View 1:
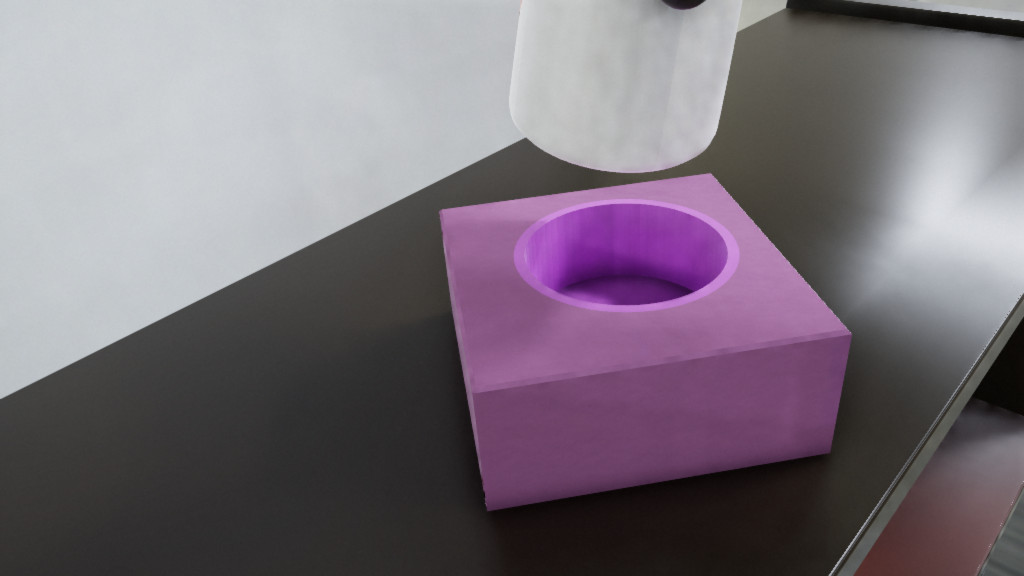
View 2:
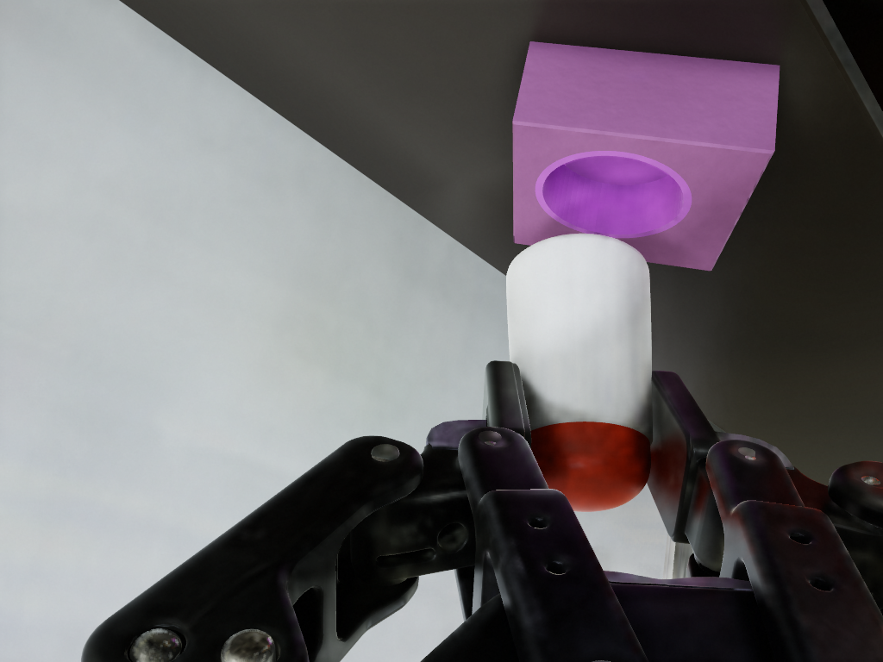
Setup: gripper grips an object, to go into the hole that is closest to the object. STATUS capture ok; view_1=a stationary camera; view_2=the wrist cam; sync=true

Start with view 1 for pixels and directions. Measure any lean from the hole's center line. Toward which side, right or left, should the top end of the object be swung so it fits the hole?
left
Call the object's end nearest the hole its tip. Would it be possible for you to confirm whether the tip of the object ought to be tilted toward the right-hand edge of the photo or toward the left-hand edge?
It ought to be tilted toward the right-hand edge.
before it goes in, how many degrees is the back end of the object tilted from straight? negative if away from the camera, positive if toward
+7.6°
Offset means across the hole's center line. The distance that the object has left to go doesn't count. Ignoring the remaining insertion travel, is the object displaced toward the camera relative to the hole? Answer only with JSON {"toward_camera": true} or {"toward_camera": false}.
{"toward_camera": false}
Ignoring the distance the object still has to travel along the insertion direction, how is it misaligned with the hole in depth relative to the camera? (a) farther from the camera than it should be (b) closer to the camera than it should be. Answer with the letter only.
a
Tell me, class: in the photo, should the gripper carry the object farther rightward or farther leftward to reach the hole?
It should carry it farther rightward.
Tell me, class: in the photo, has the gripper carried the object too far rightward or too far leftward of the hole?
It has carried it too far leftward.
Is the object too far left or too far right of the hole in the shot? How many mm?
Left, 2.3 mm
